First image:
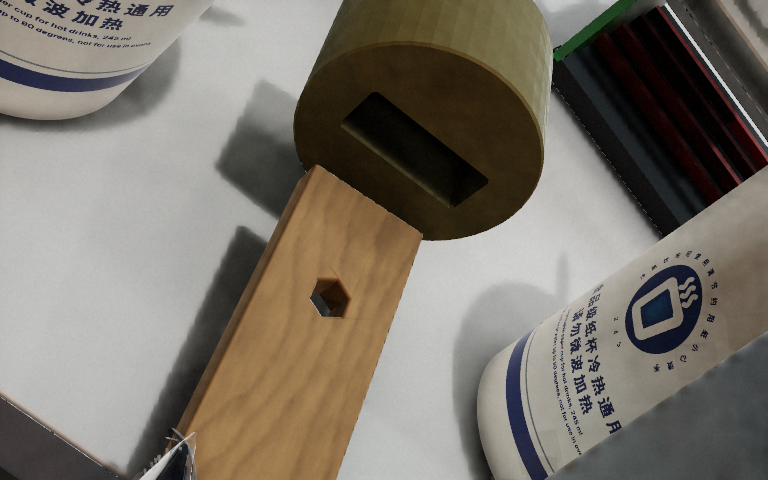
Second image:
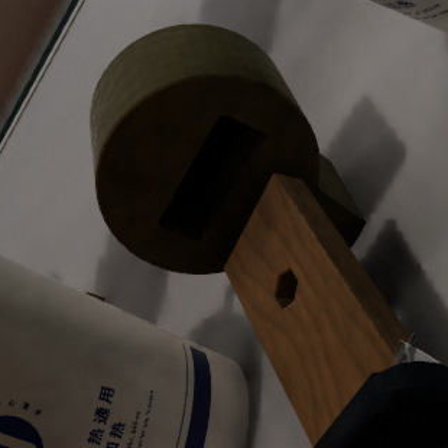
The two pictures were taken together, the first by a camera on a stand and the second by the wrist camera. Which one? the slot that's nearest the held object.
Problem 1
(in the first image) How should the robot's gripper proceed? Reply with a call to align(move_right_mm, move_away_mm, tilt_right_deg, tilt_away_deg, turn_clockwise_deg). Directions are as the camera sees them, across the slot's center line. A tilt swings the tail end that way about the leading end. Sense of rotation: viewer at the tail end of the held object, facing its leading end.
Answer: align(7.1, -10.0, 5, -8, 4)
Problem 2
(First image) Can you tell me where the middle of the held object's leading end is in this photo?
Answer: (362, 206)
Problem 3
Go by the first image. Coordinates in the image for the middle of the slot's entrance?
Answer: (415, 153)
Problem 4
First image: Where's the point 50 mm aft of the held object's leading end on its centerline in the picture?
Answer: (265, 434)
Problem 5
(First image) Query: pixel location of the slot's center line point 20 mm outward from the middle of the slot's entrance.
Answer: (396, 224)
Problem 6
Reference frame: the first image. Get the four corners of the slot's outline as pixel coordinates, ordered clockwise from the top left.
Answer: (337, 124), (374, 89), (491, 181), (451, 209)
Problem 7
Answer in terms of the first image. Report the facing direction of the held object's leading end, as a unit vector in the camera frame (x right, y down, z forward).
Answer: [0.30, -0.77, 0.57]
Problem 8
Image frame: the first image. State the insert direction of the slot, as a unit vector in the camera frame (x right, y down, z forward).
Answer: [0.19, -0.71, 0.68]
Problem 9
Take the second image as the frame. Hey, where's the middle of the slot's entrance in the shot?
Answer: (211, 180)
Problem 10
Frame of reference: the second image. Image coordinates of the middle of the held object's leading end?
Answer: (262, 224)
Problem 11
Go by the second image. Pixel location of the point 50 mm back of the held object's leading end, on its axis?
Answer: (354, 382)
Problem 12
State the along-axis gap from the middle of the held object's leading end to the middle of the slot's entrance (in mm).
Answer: 8 mm
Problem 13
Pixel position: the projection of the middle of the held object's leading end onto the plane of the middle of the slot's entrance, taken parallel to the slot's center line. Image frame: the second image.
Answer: (255, 206)
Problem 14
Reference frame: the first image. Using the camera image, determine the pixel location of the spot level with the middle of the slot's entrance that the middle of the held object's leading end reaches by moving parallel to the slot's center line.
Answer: (370, 179)
